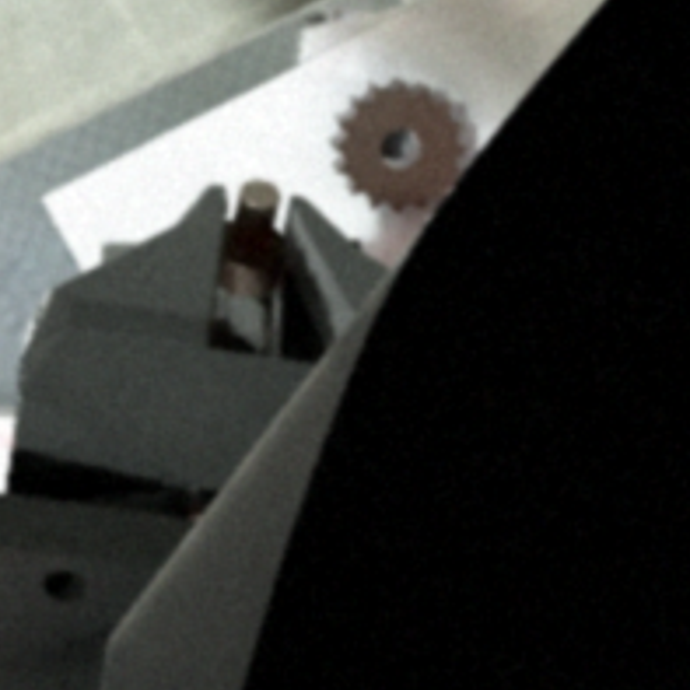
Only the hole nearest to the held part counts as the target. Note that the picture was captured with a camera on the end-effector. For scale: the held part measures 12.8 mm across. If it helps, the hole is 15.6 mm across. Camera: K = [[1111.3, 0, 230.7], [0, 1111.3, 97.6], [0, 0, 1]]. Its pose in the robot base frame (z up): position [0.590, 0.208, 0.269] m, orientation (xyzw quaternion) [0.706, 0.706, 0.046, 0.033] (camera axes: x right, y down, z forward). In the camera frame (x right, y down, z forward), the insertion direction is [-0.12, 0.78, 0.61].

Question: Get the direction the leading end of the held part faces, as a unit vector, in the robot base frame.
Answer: [0.84, -0.12, -0.53]

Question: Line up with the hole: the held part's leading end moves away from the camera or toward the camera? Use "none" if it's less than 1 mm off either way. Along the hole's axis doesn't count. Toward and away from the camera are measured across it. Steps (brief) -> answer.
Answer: Leading end at (244, 271), hole at (231, 324)
Gap along the axis ≈ 18.6 mm
Pushed straight in, it lands at (231, 337)
Its miss has a component of 13.0 px toward the camera
Scale that way ≈ 4.01 px/mm
Offset = 13.0 / 4.01 = 3.2 mm
Answer: Away

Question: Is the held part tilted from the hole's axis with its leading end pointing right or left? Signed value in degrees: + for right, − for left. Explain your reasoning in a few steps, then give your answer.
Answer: Leading end at (244, 271)
10 mm back along its center line: (252, 232)
If it were straight, that would be at (251, 232)
The difference has a component of 0.7 px right
At about 5.69 px/mm, that's 0.7 / 5.69 = 0.1 mm
Its back end leans asin(0.1 / 10) = 1° that way, so its leading end points left
Answer: -1

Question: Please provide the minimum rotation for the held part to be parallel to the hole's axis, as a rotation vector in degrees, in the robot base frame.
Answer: [0, -1, 1]

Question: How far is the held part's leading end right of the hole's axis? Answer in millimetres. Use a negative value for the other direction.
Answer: +0.5

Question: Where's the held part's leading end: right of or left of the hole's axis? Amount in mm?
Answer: 0.5 mm right

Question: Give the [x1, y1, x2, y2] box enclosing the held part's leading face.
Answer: [208, 245, 279, 298]

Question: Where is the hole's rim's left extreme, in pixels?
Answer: (191, 316)

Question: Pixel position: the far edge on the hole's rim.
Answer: (237, 294)

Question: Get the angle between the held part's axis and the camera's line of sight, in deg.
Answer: 43

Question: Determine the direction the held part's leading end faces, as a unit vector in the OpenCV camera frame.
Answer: [-0.13, 0.78, 0.62]

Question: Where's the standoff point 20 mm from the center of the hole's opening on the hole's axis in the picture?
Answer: (244, 252)

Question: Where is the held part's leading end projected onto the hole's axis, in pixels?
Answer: (243, 258)
